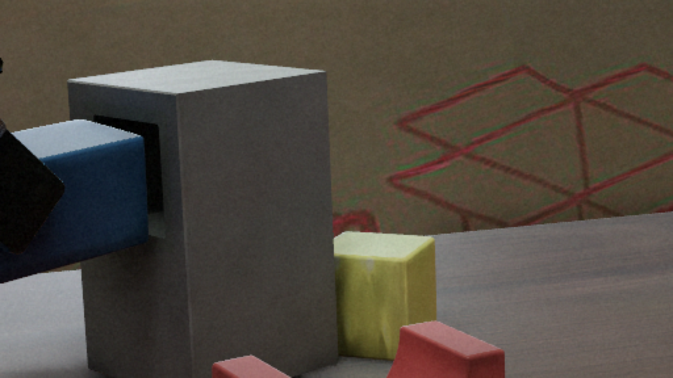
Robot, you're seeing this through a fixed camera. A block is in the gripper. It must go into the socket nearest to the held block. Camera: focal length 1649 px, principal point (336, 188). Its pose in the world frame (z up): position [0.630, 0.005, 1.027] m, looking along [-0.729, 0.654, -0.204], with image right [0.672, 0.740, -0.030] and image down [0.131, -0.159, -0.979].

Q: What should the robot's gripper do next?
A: Swing the block's back end 2.6° toward the top of the picture, pivoting on its leading end. Turn it 4.6° anticlockwise, as seen from its back end. Then push it straight in.

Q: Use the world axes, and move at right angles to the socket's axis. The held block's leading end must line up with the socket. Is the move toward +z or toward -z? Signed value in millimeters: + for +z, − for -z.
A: 0.5

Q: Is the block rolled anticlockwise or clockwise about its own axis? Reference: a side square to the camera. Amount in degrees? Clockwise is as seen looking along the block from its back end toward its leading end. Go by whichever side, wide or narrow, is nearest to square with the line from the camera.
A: clockwise, 18.8°

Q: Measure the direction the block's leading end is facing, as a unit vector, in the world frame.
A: [-0.02, 1.00, 0.04]

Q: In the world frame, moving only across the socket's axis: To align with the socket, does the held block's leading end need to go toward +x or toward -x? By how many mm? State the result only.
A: +x, 0.3 mm

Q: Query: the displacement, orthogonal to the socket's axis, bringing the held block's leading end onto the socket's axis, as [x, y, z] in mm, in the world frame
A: [0.3, 0.0, 0.5]

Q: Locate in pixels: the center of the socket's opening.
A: (128, 175)

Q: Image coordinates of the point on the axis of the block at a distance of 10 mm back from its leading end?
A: (84, 187)

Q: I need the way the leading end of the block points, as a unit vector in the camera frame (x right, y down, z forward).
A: [0.72, -0.20, 0.66]

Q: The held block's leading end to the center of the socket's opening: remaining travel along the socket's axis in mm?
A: 3.9 mm

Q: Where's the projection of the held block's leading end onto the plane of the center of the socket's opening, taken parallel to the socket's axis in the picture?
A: (128, 177)

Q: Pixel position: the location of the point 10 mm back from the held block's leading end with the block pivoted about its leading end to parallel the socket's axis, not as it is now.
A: (83, 185)
